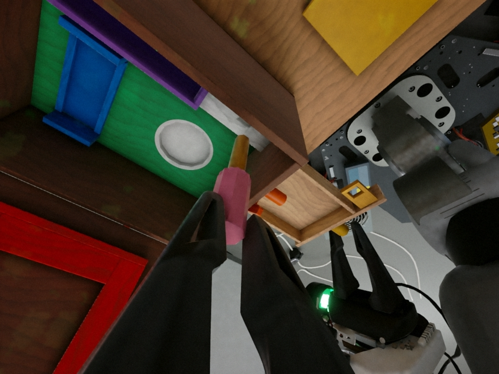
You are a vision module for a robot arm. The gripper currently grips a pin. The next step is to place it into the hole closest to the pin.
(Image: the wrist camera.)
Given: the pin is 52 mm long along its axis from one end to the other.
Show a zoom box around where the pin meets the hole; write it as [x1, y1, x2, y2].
[200, 80, 330, 210]
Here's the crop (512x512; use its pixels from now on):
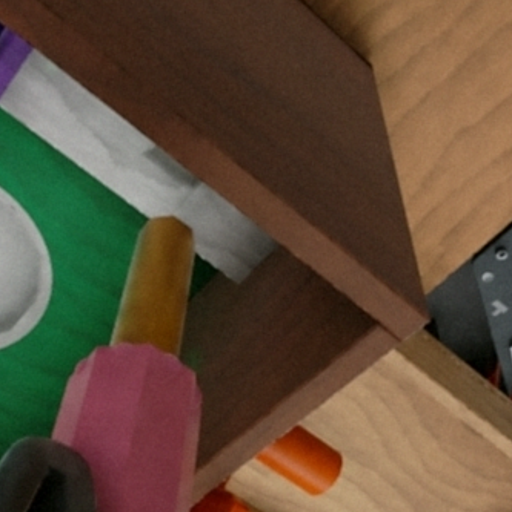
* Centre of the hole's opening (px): [187, 150]
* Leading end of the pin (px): [169, 227]
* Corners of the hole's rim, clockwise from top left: [182, 109], [228, 147], [191, 188], [145, 152]
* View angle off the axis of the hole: 25°
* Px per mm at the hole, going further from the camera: 6.8
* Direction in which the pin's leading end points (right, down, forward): [0.08, -0.67, 0.74]
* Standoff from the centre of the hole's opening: 27.6 mm
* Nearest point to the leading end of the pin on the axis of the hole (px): [169, 254]
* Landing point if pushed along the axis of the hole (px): [187, 125]
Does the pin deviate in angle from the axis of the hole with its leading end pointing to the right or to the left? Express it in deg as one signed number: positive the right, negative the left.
1
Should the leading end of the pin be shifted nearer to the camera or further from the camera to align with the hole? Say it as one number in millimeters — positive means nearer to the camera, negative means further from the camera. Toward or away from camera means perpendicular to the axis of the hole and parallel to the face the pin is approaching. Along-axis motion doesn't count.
-3.5
